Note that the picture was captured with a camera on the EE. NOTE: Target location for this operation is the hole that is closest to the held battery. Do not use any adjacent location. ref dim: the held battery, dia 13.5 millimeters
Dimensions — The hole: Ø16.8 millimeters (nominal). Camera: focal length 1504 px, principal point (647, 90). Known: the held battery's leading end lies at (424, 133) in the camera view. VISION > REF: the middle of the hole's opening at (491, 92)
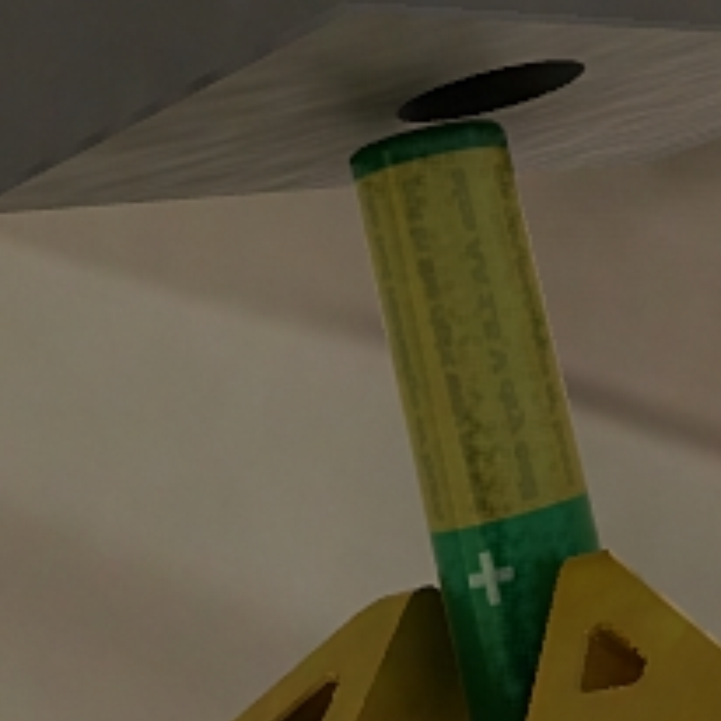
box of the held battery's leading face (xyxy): [345, 111, 500, 154]
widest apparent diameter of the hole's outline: 195 px
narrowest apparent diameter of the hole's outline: 40 px
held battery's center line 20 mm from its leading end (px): (475, 362)
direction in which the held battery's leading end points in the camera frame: [-0.24, -0.96, 0.16]
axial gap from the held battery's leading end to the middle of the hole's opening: 0.2 cm
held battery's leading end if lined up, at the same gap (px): (497, 114)
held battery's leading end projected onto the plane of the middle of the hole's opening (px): (418, 110)
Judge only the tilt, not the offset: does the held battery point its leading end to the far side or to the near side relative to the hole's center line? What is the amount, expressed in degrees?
near side, 1 degree
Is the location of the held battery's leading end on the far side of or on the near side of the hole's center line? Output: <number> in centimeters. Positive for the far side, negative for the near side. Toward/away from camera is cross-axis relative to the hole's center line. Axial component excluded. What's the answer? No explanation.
0.0
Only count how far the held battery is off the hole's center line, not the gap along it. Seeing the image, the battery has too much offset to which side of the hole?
The left
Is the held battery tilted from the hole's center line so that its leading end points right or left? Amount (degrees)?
right, 1 degree
